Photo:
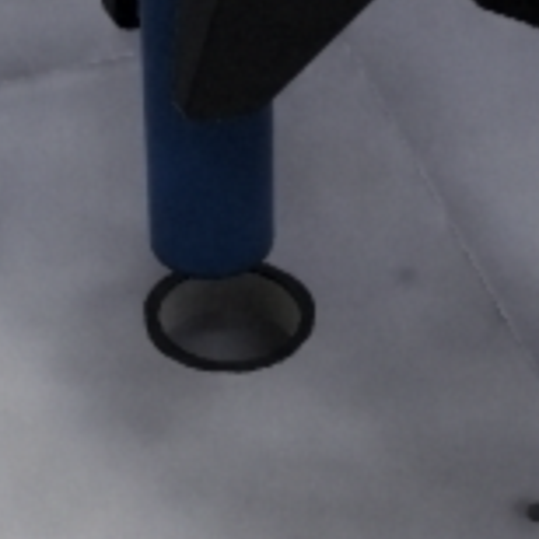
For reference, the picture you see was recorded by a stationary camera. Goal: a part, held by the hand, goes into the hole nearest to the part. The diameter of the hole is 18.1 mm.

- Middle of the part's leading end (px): (211, 238)
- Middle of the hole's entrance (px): (229, 313)
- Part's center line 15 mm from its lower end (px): (209, 153)
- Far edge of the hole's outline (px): (230, 266)
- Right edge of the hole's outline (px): (300, 314)
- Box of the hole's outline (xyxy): [158, 266, 300, 361]
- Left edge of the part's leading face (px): (149, 239)
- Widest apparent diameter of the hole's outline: 142 px
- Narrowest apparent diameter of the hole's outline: 95 px
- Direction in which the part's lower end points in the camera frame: [0.12, 0.68, 0.72]
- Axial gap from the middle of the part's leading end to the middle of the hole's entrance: 10 mm
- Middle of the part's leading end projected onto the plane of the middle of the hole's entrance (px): (210, 297)
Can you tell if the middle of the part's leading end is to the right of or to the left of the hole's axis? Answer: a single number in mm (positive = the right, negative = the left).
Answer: -2
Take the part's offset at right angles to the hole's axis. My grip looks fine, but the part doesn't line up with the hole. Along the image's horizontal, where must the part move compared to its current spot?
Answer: To the right of it.
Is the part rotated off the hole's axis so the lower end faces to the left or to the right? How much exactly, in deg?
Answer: Right, 2°
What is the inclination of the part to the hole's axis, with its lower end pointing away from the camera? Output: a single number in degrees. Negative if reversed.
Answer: +3
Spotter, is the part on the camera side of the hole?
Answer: No
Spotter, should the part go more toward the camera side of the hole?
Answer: Yes
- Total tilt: 3°
